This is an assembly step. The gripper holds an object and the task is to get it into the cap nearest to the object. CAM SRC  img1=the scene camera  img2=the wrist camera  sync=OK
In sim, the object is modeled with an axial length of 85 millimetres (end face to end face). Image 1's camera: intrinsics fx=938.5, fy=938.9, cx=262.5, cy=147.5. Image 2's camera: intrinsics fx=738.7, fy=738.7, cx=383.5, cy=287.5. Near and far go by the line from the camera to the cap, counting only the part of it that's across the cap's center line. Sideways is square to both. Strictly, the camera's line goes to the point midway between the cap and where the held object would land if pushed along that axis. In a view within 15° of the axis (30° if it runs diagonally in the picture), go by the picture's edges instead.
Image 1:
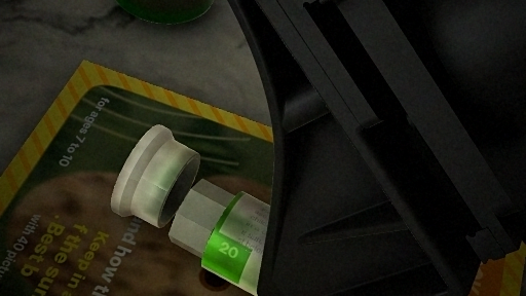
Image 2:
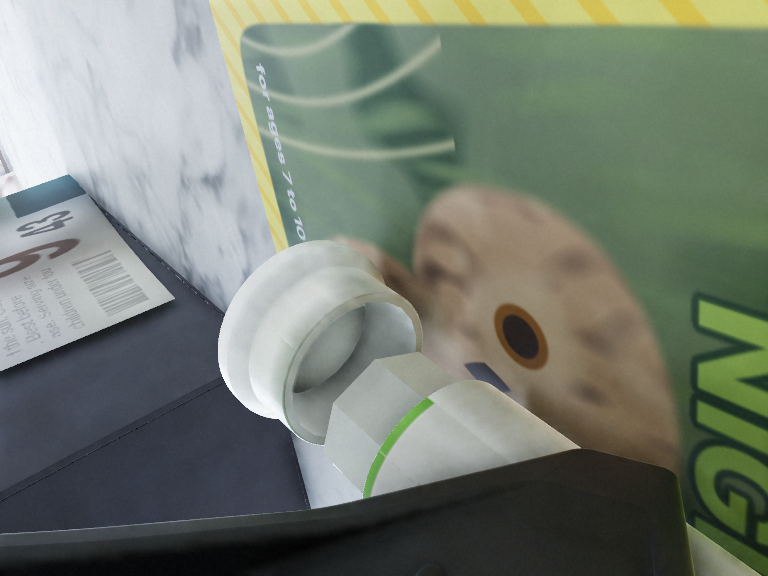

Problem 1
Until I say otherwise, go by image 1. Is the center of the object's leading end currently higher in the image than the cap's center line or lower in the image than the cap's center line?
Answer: lower
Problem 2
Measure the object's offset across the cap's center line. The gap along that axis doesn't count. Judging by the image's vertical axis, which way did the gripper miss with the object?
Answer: Down
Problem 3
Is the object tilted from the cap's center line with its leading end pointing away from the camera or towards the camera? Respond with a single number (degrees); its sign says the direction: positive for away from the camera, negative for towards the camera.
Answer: 1
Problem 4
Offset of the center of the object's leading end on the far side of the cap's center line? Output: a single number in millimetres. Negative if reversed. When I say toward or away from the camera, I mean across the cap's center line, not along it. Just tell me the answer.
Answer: -3.3
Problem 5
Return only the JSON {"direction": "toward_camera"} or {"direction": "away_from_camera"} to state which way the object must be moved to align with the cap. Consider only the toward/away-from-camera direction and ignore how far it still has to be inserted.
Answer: {"direction": "away_from_camera"}
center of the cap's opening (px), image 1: [179, 190]
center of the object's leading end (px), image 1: [186, 210]
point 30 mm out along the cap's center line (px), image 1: [256, 232]
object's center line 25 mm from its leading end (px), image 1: [251, 244]
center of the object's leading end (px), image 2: [382, 414]
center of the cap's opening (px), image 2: [357, 371]
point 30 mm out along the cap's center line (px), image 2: [485, 473]
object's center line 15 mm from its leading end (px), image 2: [442, 466]
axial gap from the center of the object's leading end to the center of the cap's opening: 6.0 mm
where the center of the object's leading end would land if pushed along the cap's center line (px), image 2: [361, 396]
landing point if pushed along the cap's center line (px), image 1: [171, 201]
